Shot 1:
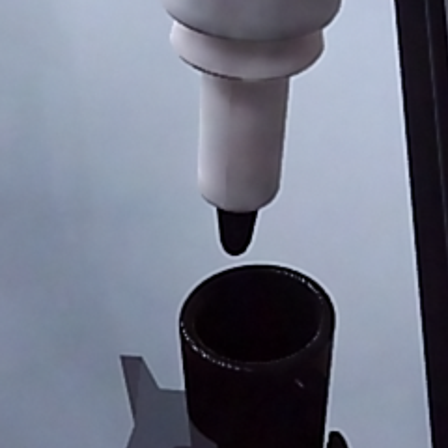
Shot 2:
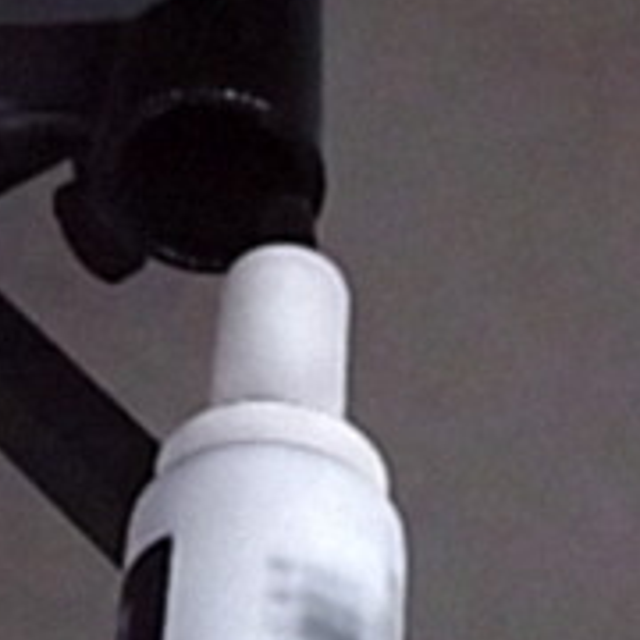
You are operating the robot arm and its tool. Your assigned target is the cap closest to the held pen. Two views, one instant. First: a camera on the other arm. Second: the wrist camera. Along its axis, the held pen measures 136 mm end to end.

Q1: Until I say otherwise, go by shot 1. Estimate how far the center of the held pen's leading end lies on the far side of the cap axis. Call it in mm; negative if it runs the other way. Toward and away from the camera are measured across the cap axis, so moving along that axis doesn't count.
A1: +4.9

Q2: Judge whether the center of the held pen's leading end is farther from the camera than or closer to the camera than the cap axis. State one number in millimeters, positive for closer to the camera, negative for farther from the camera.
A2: -4.9

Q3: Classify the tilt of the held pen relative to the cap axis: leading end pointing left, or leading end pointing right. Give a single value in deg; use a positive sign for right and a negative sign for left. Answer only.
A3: -3
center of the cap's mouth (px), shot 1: (257, 313)
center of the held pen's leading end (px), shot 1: (234, 253)
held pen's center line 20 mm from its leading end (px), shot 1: (246, 69)
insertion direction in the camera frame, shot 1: [-0.06, 0.86, 0.50]
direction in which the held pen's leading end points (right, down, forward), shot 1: [-0.11, 0.86, 0.50]
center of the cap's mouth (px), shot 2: (208, 186)
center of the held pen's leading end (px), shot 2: (291, 201)
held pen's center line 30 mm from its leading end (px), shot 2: (264, 580)
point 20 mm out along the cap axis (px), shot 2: (187, 409)
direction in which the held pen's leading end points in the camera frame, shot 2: [0.00, -0.81, 0.58]
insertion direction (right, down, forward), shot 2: [-0.01, -0.78, 0.63]
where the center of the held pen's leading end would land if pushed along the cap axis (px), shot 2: (293, 170)
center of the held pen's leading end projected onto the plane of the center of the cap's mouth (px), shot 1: (234, 278)

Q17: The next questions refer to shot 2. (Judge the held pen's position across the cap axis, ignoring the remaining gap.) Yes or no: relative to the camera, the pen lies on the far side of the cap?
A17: No

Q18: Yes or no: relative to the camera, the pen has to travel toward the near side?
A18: No

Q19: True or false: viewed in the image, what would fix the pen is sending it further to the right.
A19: False

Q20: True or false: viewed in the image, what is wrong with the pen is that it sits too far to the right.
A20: True

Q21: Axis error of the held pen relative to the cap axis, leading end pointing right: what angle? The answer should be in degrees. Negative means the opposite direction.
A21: 0
